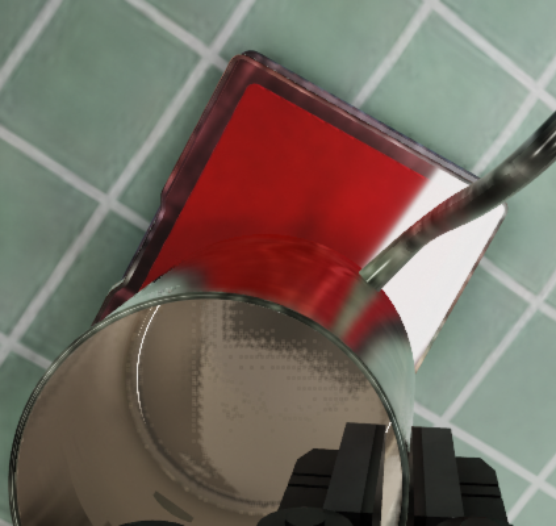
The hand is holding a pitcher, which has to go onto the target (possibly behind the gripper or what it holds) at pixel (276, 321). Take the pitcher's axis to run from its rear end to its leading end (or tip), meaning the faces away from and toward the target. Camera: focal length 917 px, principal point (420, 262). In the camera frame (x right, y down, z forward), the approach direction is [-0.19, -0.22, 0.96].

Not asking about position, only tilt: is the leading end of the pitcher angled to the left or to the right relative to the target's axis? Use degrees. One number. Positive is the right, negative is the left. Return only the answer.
+8
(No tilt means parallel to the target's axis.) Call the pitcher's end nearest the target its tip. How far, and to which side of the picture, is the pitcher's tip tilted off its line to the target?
8° to the right
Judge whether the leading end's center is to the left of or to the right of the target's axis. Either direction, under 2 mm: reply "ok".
left
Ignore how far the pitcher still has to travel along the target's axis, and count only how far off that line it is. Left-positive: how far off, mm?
3 mm
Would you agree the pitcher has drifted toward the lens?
No
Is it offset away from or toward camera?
Away
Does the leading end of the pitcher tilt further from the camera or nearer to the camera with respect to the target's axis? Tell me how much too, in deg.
further, 8 degrees
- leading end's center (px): (270, 376)
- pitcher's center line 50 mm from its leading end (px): (239, 435)
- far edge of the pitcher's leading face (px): (281, 510)
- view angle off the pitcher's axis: 15 degrees
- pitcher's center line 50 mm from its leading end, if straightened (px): (277, 464)
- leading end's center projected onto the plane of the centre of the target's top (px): (267, 342)
